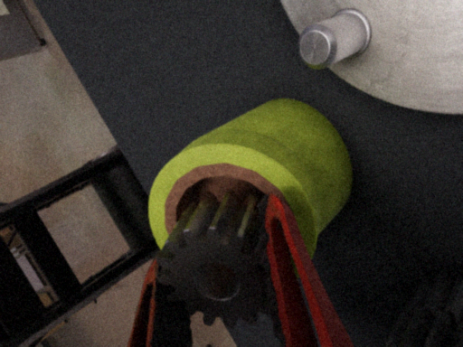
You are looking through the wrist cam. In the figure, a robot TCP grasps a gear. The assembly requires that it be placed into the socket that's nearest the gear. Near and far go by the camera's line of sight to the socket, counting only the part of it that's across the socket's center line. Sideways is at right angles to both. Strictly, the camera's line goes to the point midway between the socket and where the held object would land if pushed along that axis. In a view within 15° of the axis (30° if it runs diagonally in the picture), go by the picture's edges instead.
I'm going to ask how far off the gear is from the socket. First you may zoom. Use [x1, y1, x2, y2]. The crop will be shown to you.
[140, 127, 360, 347]
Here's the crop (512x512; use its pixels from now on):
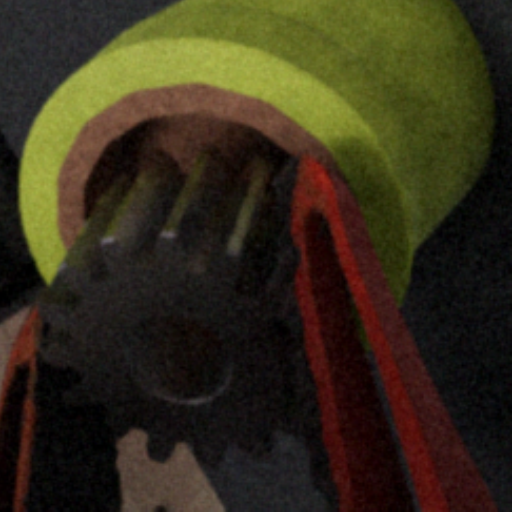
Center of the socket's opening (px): (204, 233)
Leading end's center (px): (215, 256)
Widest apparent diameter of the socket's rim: 261 px
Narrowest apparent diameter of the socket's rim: 217 px
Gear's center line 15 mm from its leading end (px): (194, 314)
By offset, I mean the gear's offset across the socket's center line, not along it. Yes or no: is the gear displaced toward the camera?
No
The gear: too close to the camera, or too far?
Too far
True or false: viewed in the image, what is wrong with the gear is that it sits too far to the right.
True
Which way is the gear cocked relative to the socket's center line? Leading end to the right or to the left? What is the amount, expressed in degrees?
4.0 degrees left
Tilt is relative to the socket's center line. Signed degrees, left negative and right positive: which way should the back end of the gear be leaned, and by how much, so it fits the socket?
-4.0°
